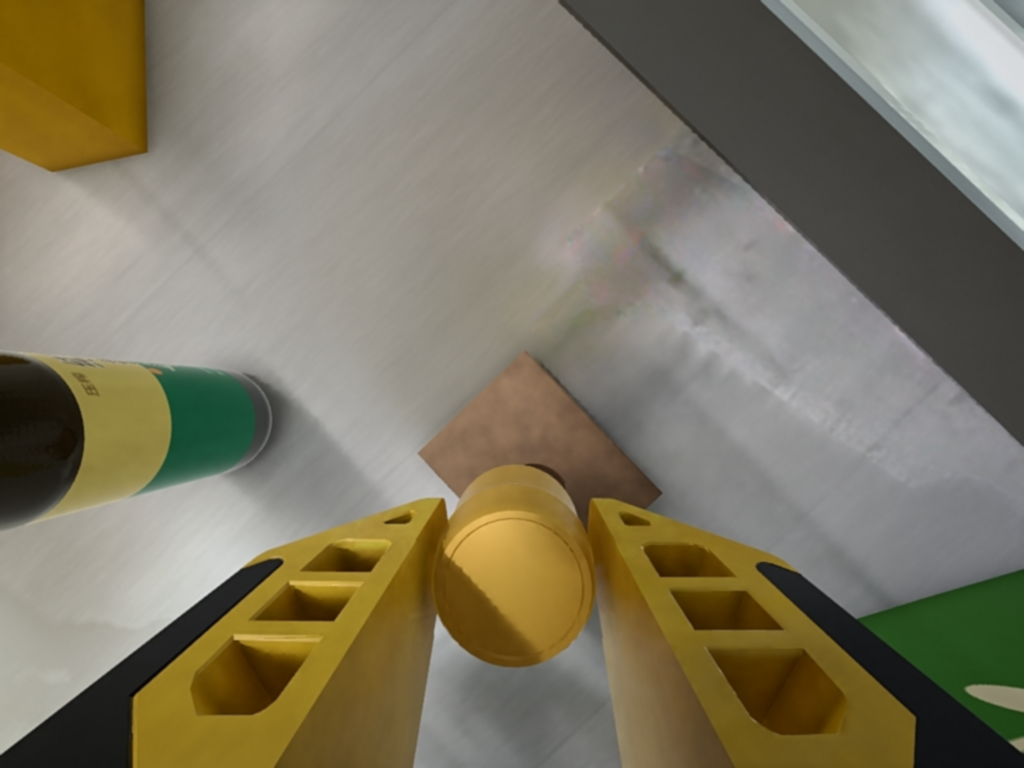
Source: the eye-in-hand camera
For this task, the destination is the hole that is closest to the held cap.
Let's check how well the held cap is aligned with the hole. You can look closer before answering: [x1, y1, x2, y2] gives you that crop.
[390, 340, 680, 630]
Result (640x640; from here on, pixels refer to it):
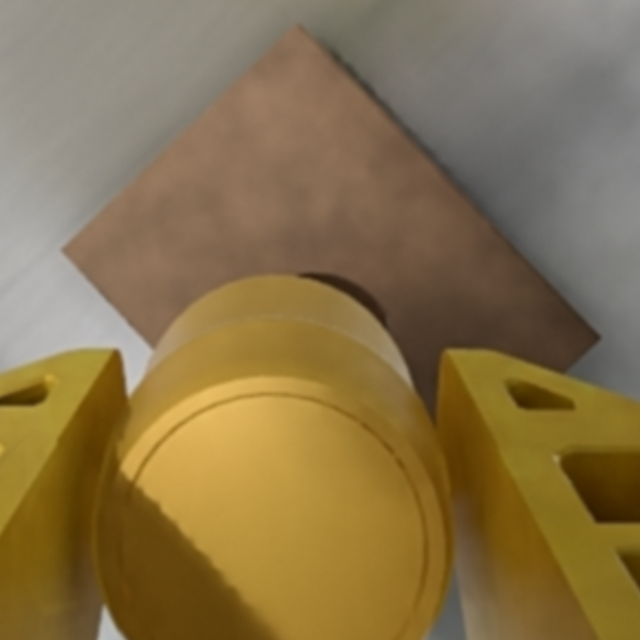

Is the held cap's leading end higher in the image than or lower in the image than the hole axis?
Higher

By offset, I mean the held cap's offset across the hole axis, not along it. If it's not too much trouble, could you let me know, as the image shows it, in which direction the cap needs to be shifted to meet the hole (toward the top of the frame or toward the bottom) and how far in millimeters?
Toward the bottom of the frame, 18 mm

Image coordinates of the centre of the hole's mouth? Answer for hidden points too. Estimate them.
[316, 352]

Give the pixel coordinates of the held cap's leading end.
[276, 409]

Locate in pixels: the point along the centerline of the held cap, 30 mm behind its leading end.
[273, 527]

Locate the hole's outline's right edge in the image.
[395, 353]

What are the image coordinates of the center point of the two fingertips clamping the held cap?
[276, 385]

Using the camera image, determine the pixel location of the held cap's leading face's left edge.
[141, 408]

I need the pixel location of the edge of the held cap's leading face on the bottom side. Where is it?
[276, 545]

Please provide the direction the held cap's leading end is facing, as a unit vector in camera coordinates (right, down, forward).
[0.02, 0.01, 1.00]

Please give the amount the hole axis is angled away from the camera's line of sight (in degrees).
15°

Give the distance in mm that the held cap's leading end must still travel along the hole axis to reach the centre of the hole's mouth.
Can't tell exactly when looking along the axis: about 87 to 109 mm. A look from the side would help.

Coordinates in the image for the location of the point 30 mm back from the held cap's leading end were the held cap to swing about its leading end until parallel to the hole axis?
[265, 521]

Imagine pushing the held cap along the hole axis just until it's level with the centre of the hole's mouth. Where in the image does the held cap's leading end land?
[290, 272]
